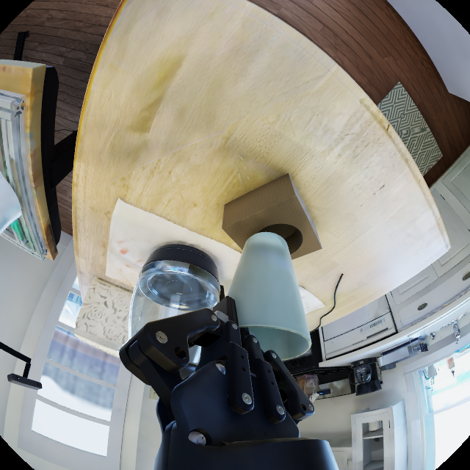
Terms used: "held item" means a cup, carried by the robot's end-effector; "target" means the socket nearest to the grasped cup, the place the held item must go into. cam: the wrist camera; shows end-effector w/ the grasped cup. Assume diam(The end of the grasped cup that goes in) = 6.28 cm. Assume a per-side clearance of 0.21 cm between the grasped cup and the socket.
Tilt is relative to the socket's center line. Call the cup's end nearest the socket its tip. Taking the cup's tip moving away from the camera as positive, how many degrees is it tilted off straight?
7.3°

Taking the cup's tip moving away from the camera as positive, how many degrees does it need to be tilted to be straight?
-7.3°

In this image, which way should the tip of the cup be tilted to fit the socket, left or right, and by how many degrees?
Left, 4.1 degrees

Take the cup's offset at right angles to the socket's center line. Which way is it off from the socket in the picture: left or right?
Left

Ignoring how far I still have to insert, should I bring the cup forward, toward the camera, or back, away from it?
I should bring it back.

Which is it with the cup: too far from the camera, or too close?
Too close to the camera, 11.1 mm.
